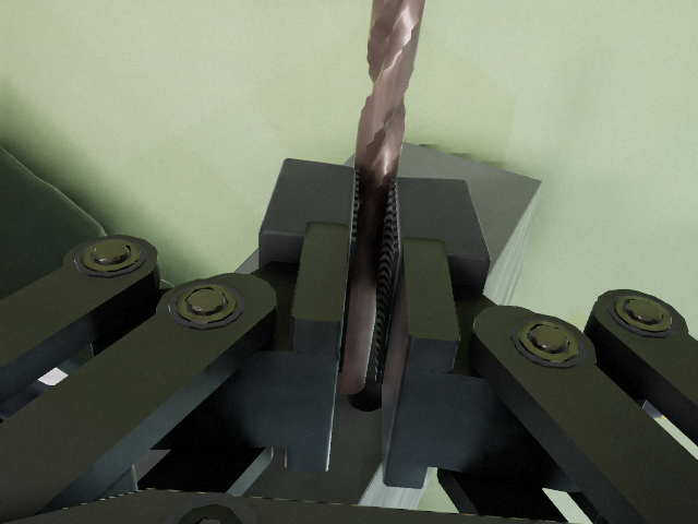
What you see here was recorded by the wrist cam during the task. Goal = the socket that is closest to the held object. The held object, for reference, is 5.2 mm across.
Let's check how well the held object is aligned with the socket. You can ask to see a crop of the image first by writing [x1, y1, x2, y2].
[200, 170, 470, 440]
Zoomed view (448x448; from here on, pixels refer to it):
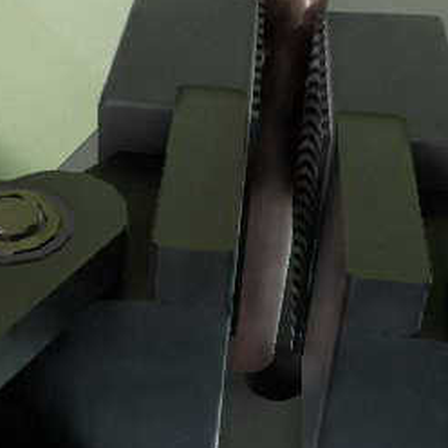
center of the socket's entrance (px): x=277, y=372
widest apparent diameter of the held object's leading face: 59 px
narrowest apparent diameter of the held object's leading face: 42 px
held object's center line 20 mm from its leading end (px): x=269, y=166
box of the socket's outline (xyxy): [243, 345, 311, 400]
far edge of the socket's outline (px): x=277, y=344
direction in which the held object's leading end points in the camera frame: [-0.10, 0.82, 0.56]
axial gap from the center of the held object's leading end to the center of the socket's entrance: 2 mm
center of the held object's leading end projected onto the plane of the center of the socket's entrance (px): x=244, y=363
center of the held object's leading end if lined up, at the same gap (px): x=277, y=360
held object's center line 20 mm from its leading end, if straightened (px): x=243, y=187
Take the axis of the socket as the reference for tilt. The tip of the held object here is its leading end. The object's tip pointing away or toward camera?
toward
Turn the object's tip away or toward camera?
away
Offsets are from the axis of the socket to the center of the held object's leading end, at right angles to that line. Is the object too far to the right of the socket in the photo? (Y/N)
N
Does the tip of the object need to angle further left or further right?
Further right
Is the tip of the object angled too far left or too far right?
Too far left
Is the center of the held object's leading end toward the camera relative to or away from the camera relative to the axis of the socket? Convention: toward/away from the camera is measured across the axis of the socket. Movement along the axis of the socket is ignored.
away
